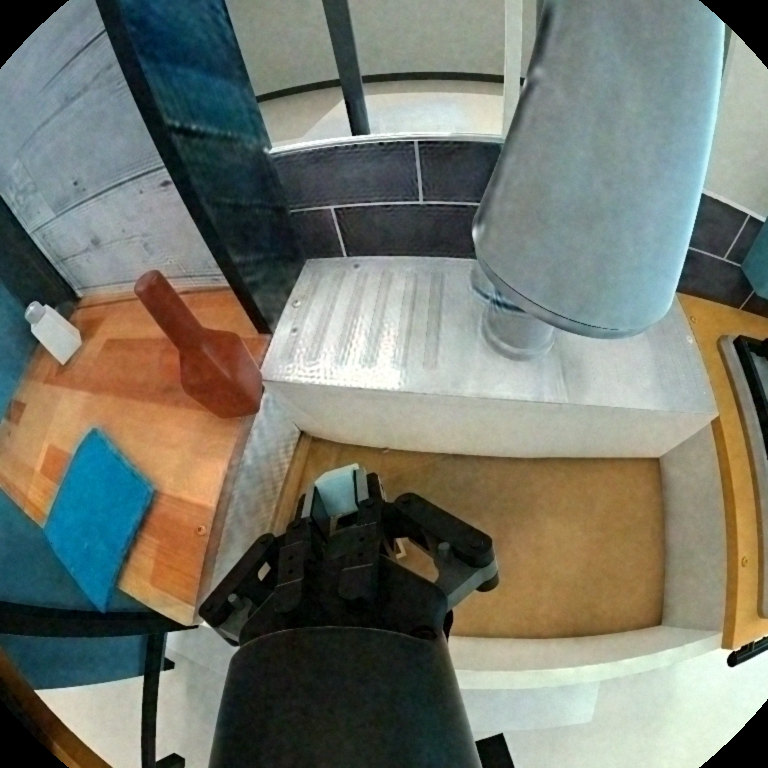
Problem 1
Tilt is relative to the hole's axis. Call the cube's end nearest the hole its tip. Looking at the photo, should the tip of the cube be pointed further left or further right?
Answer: It should be pointed further right.
